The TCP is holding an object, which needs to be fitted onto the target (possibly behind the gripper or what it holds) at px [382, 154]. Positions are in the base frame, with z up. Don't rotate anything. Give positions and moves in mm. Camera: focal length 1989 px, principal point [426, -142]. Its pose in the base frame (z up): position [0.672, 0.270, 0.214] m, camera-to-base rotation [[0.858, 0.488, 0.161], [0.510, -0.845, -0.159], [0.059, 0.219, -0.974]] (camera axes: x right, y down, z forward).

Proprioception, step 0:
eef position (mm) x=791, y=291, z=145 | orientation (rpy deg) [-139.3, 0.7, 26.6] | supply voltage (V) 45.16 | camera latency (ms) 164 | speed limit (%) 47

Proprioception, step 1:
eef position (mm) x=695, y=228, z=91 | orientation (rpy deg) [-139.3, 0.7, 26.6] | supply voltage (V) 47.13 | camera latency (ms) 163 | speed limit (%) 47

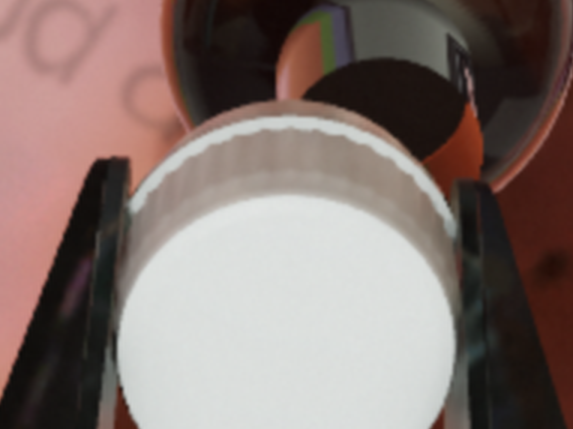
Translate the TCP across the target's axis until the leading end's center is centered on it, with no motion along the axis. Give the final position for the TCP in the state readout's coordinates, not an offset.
x=699, y=234, z=91
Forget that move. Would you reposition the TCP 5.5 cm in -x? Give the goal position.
x=640, y=228, z=91
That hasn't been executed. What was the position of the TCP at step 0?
x=791, y=291, z=145
